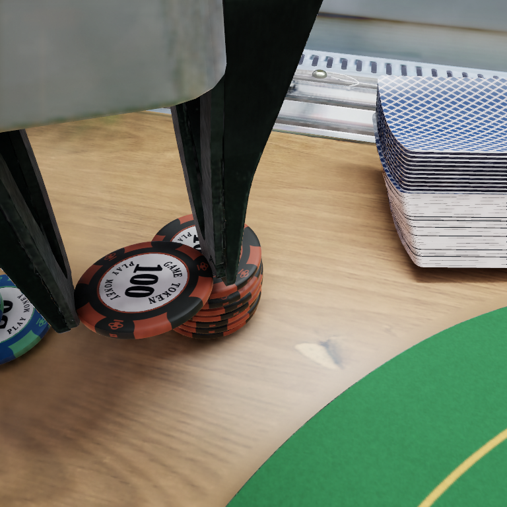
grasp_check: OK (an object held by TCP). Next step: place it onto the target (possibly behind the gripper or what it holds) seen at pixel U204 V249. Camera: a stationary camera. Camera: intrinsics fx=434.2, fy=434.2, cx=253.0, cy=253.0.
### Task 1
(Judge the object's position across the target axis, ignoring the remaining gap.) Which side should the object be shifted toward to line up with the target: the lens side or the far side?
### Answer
the far side
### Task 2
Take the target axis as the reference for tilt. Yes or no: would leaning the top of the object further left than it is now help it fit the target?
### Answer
no
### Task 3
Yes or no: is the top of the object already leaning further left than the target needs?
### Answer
yes
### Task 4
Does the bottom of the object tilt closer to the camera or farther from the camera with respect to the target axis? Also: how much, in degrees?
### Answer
10 degrees closer
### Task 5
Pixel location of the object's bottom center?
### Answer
(146, 288)
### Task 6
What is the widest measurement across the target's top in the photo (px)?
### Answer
114
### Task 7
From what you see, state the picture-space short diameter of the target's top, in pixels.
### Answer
83
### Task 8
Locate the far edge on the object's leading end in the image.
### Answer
(144, 249)
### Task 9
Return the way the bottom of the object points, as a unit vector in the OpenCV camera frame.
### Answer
[0.05, 0.79, 0.61]
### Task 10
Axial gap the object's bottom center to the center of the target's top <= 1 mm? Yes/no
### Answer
no
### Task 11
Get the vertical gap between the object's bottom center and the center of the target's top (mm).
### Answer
9.5
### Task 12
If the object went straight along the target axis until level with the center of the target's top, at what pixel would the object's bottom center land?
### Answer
(150, 307)
